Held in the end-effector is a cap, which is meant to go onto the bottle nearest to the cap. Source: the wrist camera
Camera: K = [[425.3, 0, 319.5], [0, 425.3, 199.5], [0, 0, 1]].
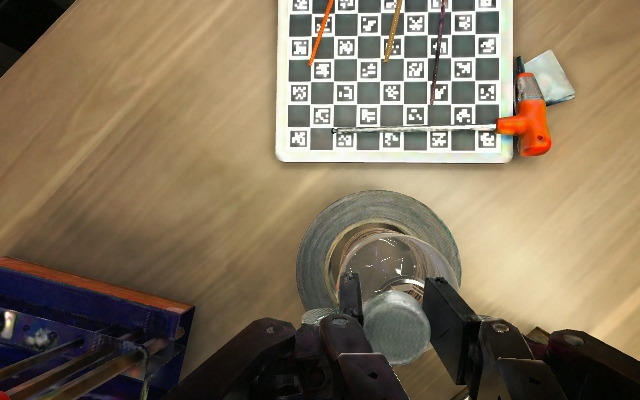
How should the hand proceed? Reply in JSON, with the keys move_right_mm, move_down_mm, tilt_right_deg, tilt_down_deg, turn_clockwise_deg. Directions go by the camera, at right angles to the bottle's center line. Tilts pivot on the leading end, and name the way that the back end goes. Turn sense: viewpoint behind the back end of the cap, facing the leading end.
{"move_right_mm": 8.2, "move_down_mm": -0.5, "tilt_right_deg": -6, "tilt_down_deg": -16, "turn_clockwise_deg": 0}
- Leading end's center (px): (391, 321)
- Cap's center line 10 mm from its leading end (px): (396, 335)
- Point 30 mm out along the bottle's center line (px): (418, 331)
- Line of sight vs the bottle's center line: 15°

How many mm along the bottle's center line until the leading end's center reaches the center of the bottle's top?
Unclear when looking along the axis: about 6 to 26 mm. A side view would settle it.
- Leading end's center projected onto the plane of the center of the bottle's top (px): (388, 312)
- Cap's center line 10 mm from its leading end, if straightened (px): (393, 328)
